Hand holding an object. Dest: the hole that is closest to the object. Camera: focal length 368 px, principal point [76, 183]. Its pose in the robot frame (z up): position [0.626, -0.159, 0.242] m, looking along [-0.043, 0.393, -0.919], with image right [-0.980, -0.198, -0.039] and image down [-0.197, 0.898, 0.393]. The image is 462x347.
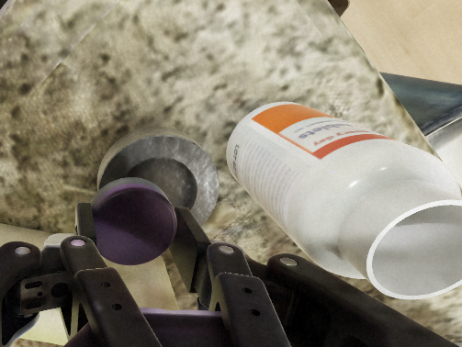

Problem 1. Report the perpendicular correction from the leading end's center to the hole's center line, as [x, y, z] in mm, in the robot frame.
[-17.5, -3.8, 0.0]

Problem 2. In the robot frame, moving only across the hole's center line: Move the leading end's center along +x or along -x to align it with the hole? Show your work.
Move right ≈ 17.1 mm, along [-0.87, -0.50, 0.00]
Move farther from the camera ≈ 5.5 mm, along [-0.50, 0.87, 0.00]
x: 17.1 × -0.87 + 5.5 × -0.5 = -17.6 mm
So: -x

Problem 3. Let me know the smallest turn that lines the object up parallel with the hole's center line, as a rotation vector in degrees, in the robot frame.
[-2, 3, 0]

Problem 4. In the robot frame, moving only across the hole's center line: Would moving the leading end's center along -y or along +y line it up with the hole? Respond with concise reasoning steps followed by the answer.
Move right ≈ 17.1 mm, along [-0.87, -0.50, 0.00]
Move farther from the camera ≈ 5.5 mm, along [-0.50, 0.87, 0.00]
y: 17.1 × -0.5 + 5.5 × 0.87 = -3.8 mm
So: -y
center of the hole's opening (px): [158, 193]
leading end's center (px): [128, 215]
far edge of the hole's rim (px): [166, 225]
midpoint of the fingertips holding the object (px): [129, 222]
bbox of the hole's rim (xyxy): [119, 157, 197, 227]
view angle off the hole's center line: 27 deg
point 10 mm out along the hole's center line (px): [161, 201]
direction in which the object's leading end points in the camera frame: [-0.03, -0.38, 0.93]
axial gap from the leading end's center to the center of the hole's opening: 25.0 mm
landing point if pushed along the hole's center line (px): [124, 193]
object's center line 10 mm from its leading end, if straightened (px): [130, 226]
